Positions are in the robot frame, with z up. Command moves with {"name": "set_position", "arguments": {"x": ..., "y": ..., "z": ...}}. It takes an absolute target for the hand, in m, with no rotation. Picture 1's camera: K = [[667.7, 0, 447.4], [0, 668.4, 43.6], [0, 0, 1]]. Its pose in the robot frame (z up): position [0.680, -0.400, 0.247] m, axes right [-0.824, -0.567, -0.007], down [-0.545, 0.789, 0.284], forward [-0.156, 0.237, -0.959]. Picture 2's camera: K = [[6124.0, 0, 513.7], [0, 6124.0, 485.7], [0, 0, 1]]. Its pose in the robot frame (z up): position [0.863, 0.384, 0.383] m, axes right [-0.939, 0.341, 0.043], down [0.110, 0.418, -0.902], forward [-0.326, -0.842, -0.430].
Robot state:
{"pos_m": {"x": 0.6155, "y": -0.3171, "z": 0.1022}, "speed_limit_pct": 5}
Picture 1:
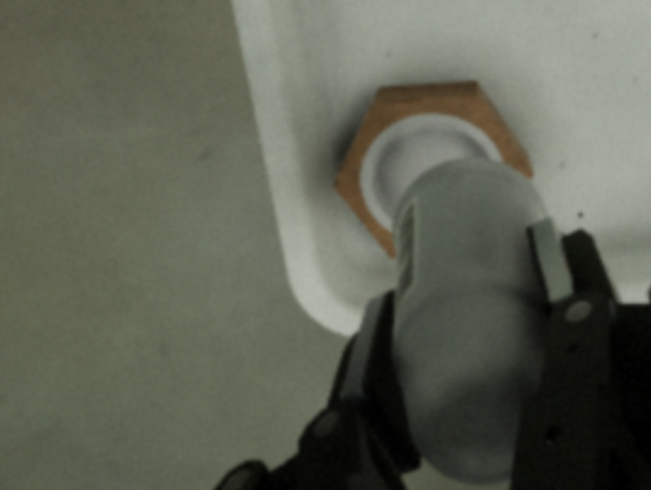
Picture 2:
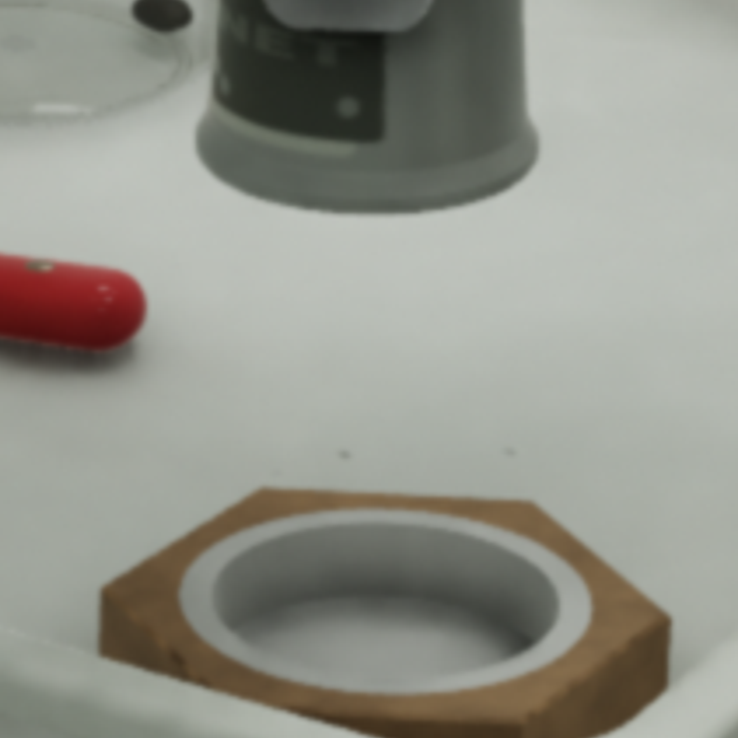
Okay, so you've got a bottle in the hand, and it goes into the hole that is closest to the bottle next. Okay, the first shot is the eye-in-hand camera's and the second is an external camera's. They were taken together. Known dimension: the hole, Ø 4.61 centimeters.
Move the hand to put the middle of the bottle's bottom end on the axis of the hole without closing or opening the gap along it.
{"name": "set_position", "arguments": {"x": 0.6175, "y": -0.2977, "z": 0.1022}}

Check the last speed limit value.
5%
